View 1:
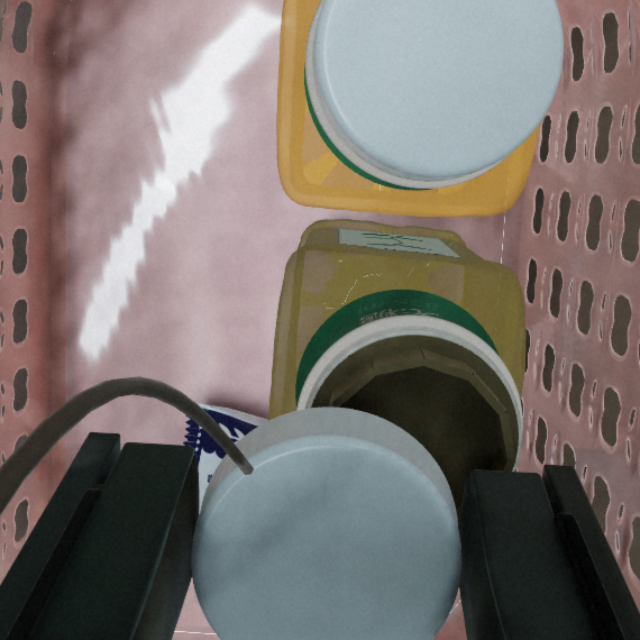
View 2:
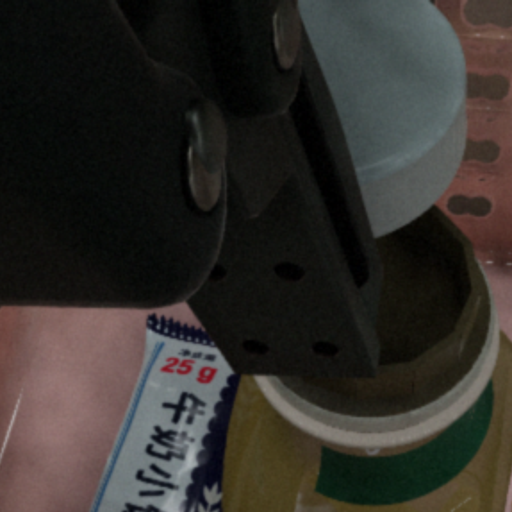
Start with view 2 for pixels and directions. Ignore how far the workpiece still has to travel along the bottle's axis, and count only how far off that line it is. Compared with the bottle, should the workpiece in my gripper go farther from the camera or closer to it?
It should go closer to the camera.
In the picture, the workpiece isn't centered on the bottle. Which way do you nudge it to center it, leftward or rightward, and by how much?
Rightward, 5 mm
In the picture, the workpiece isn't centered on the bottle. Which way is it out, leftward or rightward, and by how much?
Leftward, 5 mm
